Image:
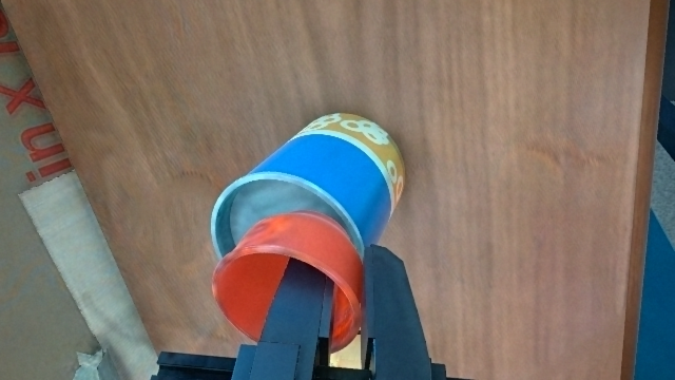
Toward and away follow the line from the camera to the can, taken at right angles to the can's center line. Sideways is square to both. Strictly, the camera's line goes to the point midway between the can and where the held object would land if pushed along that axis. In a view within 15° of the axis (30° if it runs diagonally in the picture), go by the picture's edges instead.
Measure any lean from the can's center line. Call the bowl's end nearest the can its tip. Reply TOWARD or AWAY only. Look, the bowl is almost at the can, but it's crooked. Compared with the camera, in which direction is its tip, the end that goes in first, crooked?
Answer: TOWARD
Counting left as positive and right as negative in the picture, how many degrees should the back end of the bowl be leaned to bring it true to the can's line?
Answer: 8°
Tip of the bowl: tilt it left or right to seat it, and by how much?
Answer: Right by 8°
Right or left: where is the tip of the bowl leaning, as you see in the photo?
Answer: left
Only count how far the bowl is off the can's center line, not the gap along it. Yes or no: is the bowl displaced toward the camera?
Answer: Yes
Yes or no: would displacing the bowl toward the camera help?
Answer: No
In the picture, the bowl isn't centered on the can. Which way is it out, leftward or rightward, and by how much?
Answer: Rightward, 6.3 mm
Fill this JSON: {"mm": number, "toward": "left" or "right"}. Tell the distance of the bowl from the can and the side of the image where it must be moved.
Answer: {"mm": 6.3, "toward": "left"}
